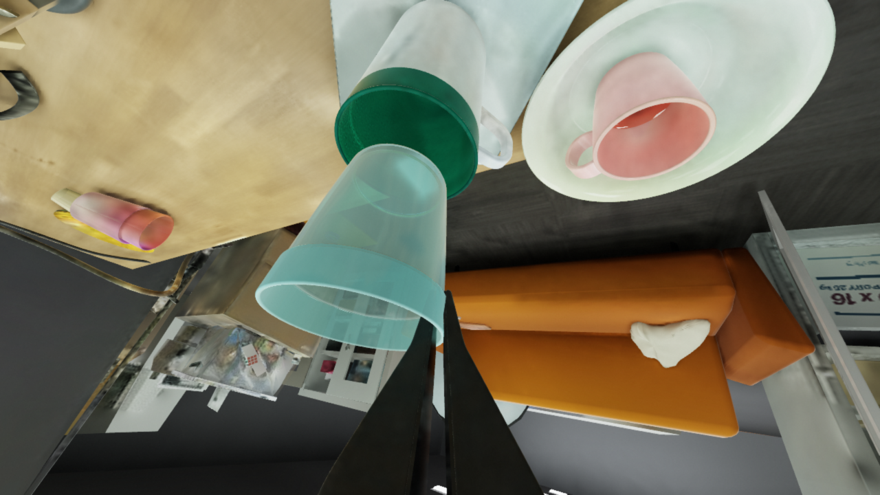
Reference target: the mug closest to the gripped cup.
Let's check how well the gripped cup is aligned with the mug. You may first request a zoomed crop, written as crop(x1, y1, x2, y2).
crop(220, 0, 680, 460)
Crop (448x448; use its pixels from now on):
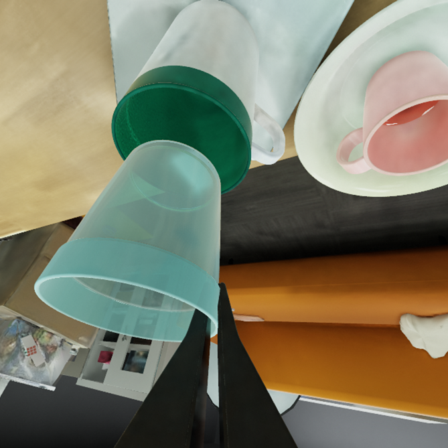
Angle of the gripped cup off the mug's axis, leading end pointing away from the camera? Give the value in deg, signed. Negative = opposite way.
4
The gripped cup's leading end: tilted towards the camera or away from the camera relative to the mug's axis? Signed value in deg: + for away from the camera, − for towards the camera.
4
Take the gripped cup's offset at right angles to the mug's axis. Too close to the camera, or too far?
Too far.
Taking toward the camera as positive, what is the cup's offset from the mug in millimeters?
-18.0 mm
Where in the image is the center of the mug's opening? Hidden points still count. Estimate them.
[181, 153]
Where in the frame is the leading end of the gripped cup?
[174, 179]
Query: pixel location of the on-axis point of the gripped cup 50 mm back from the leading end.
[151, 250]
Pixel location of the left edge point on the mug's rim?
[114, 127]
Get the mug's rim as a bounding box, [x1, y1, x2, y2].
[115, 87, 247, 196]
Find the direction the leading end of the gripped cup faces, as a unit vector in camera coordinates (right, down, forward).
[0.14, -0.82, 0.55]
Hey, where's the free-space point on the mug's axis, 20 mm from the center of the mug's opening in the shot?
[172, 181]
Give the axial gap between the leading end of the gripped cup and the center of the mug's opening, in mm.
3.2 mm
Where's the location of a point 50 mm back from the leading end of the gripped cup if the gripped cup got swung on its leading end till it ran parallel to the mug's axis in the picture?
[150, 253]
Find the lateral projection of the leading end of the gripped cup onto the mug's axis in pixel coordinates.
[179, 158]
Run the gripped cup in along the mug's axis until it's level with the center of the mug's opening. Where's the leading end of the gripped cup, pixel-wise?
[175, 175]
